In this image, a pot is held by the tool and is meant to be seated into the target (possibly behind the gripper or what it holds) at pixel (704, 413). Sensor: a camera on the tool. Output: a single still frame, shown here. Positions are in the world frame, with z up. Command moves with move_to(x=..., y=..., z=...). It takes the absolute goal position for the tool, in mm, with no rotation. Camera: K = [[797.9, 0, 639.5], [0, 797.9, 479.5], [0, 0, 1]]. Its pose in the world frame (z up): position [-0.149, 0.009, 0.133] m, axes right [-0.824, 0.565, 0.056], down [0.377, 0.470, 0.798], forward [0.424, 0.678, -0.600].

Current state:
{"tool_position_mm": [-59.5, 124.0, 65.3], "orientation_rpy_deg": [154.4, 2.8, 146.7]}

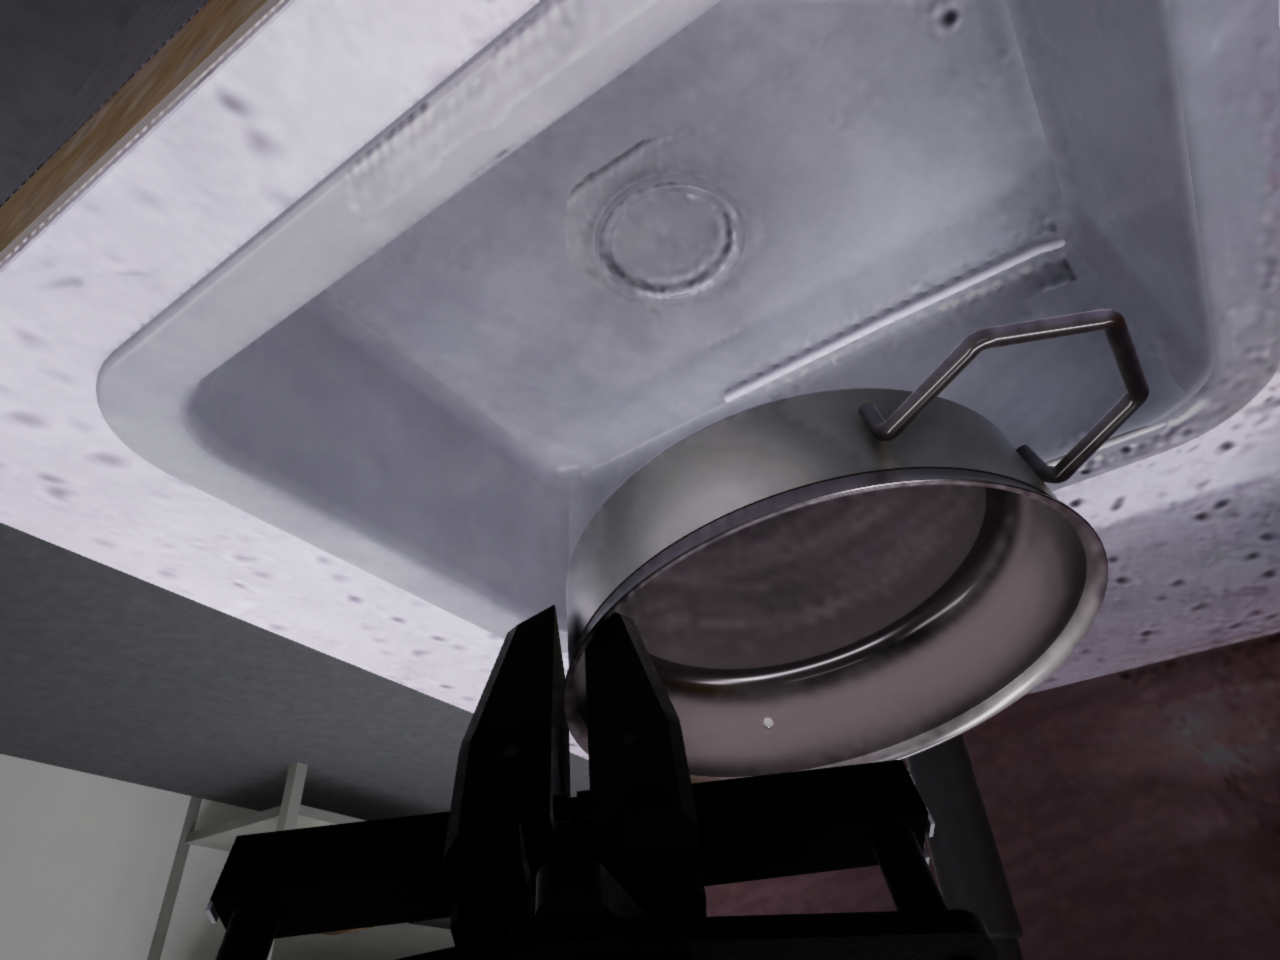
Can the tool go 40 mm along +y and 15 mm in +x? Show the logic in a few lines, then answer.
Now at [-59.5, 124.0, 65.3]
Move by [15.0, 40.0, 0.0]
x: -59.5 + 15.0 = -44.5
y: 124.0 + 40.0 = 164.0
z: 65.3 + 0.0 = 65.3
Answer: move_to(x=-44.5, y=164.0, z=65.3)
